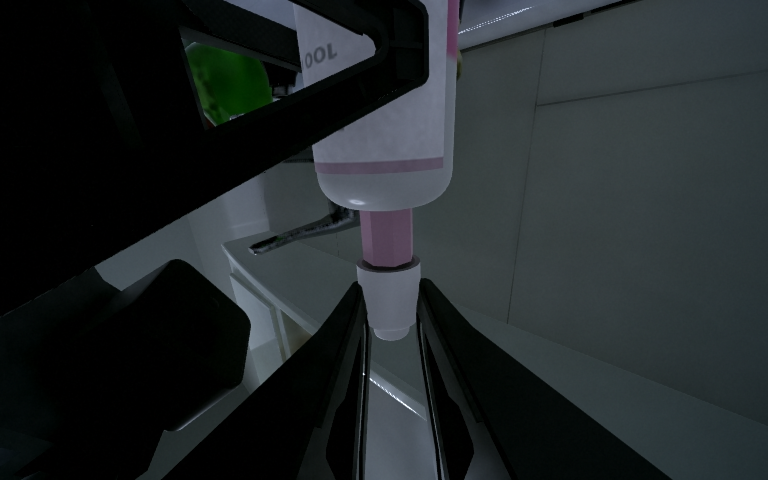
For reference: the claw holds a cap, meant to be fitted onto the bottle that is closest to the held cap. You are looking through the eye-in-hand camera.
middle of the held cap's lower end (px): x=388, y=260
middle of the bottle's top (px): x=388, y=256
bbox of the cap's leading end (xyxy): [356, 251, 420, 272]
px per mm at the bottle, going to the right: 2.7
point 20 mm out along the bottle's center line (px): x=391, y=302
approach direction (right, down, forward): [-0.05, -0.94, -0.34]
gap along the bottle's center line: 2 mm

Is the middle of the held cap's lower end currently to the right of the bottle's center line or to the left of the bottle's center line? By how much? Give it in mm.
0 mm

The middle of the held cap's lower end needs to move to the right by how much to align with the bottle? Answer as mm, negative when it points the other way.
0

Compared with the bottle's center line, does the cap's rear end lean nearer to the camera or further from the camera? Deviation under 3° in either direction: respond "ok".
nearer

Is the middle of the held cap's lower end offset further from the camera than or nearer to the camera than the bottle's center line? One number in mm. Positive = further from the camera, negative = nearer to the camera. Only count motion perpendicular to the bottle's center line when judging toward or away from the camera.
0
